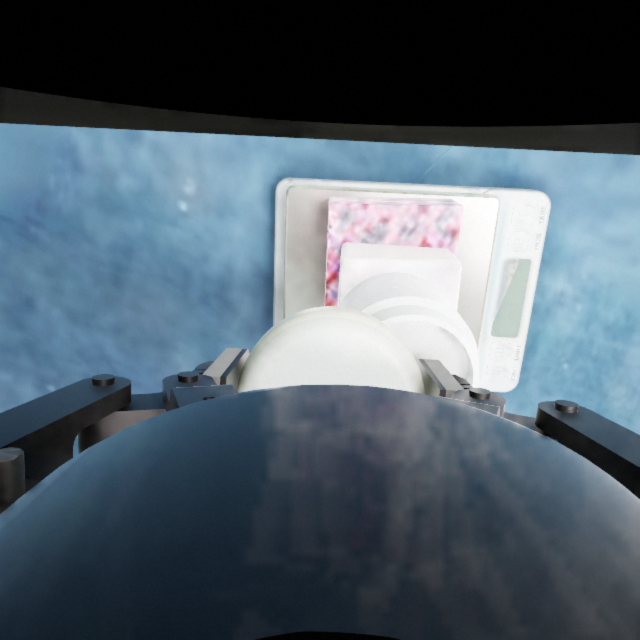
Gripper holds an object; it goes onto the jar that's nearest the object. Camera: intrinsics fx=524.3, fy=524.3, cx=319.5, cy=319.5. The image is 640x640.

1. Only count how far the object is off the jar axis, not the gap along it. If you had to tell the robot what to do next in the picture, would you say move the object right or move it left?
I'd say move it right.
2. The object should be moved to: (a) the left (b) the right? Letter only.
b
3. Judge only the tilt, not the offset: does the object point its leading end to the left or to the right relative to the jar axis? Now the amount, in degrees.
2° left
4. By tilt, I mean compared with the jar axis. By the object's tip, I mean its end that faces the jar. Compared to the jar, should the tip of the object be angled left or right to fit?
Right.
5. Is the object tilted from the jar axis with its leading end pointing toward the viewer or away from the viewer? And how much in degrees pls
9° away
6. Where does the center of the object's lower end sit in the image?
(330, 394)
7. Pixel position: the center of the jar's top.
(409, 380)
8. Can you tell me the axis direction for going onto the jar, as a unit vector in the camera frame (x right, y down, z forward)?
[0.02, -0.32, 0.95]
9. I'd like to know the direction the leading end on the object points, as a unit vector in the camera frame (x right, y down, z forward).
[0.02, -0.16, 0.99]
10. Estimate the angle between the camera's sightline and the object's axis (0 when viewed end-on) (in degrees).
17
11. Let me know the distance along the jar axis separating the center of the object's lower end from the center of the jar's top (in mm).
6
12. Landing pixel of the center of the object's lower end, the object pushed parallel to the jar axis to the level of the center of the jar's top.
(330, 386)
